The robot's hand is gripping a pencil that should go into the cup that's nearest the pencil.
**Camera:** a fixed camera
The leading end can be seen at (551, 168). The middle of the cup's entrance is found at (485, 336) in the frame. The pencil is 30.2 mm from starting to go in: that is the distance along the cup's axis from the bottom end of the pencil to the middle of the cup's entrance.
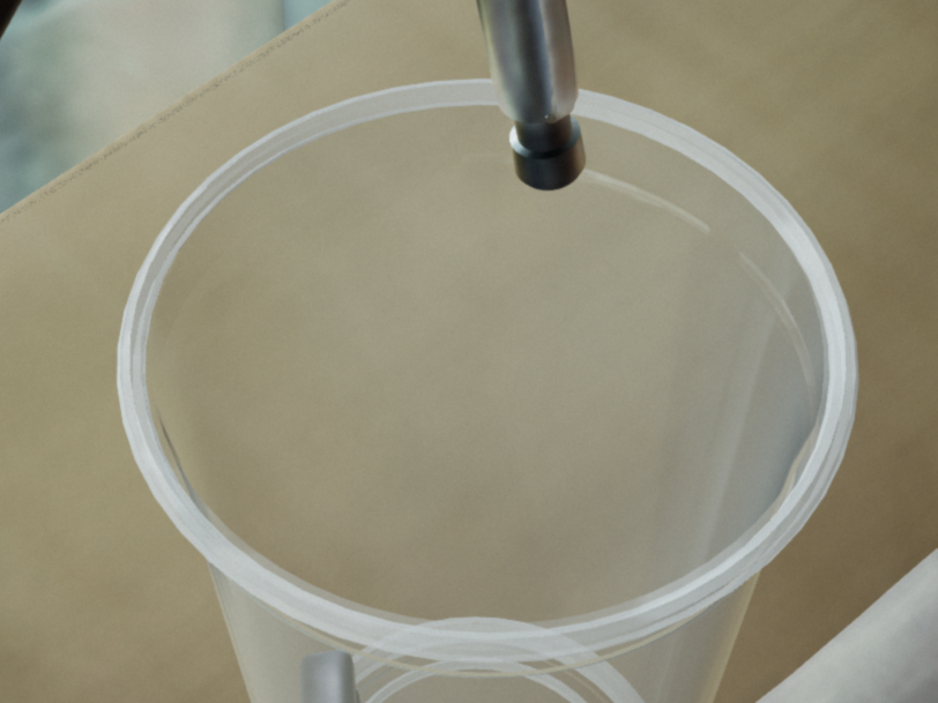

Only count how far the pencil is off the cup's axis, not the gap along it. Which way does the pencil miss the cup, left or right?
right
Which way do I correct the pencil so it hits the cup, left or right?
left
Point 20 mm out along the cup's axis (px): (487, 231)
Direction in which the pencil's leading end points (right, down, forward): [0.19, 0.65, 0.74]
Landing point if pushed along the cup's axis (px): (543, 331)
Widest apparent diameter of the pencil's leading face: 72 px
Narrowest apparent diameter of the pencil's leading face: 50 px
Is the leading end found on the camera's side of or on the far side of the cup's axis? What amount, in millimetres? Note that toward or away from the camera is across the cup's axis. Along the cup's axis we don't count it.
Far side, 1.0 mm
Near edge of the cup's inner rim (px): (473, 625)
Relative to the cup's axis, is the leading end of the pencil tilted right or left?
Right
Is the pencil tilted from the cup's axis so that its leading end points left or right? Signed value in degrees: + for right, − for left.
9
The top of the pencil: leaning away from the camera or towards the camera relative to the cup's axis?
Away
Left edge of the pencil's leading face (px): (515, 171)
